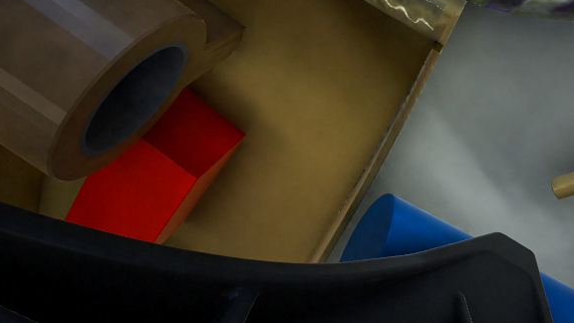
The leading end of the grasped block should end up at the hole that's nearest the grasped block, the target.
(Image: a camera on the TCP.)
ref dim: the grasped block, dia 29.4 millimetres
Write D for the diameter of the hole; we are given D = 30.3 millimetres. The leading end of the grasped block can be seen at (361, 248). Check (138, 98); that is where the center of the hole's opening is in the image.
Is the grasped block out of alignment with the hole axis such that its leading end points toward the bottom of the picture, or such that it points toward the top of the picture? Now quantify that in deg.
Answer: Down, 8 degrees
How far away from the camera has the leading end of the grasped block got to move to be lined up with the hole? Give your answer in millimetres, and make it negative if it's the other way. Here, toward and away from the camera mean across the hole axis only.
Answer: 6.3
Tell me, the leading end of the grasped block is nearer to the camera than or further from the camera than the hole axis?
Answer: Nearer
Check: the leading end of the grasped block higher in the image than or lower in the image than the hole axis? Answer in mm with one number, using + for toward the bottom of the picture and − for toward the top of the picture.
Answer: -0.6
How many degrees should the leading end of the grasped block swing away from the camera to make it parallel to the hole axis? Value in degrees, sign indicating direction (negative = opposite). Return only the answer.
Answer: 8
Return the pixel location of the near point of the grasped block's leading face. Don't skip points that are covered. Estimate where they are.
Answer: (377, 258)
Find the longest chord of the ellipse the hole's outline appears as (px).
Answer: 136 px
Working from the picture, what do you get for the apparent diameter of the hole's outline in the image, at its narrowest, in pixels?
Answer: 45 px
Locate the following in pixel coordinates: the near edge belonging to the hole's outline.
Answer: (117, 84)
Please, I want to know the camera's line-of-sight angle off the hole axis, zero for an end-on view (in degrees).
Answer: 72 degrees
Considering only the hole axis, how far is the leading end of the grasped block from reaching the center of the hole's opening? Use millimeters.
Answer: 63.0 mm
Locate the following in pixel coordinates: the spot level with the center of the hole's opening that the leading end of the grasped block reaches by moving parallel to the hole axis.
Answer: (132, 90)
